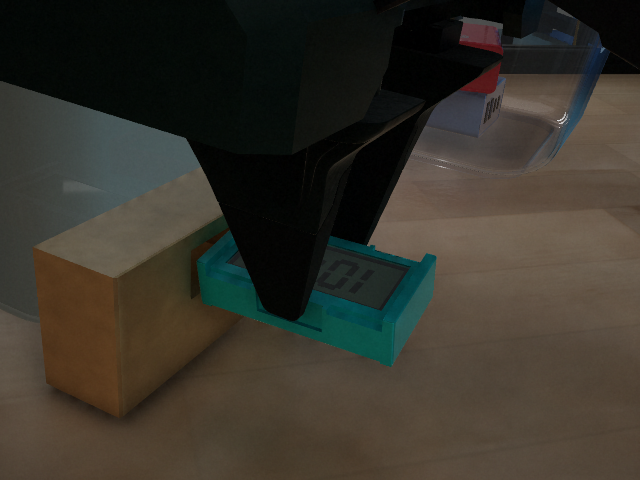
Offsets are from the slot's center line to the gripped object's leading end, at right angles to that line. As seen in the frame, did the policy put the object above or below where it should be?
Above

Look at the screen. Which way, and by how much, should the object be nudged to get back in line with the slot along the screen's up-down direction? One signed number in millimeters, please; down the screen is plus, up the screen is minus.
+0.7 mm

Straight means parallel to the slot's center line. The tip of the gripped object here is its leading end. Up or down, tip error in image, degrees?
Down 2°

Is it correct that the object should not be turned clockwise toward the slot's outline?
No

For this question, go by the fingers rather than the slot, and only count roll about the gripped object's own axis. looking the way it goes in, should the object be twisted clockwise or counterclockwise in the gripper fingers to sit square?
clockwise

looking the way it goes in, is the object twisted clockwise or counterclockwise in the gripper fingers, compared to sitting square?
counterclockwise

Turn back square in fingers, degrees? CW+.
+12°
